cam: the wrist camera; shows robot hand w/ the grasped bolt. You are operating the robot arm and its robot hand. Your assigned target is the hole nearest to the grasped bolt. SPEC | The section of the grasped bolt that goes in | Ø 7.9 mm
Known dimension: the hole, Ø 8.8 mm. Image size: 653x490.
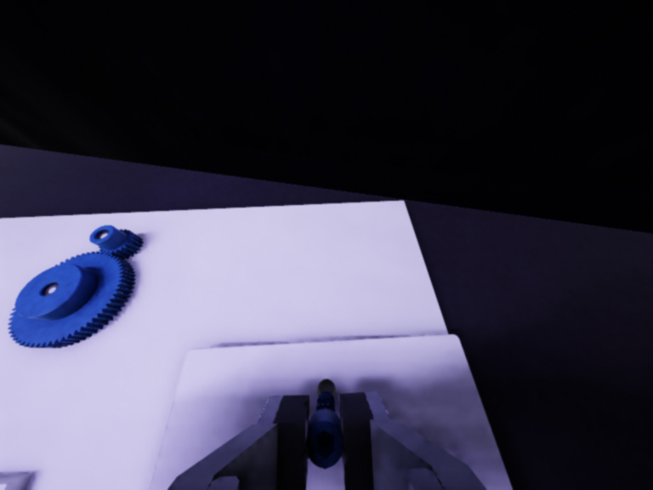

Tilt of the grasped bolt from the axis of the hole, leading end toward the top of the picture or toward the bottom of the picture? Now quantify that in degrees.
14° up
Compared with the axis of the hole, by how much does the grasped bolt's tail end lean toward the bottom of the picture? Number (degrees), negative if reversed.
+14
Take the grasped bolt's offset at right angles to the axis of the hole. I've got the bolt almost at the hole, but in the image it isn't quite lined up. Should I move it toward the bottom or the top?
top
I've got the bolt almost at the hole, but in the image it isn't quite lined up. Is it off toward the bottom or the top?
bottom
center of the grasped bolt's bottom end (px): [325, 400]
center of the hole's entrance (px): [326, 389]
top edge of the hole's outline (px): [326, 379]
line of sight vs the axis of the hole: 7°
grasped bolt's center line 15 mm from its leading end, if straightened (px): [325, 408]
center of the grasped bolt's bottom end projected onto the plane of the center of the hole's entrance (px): [326, 398]
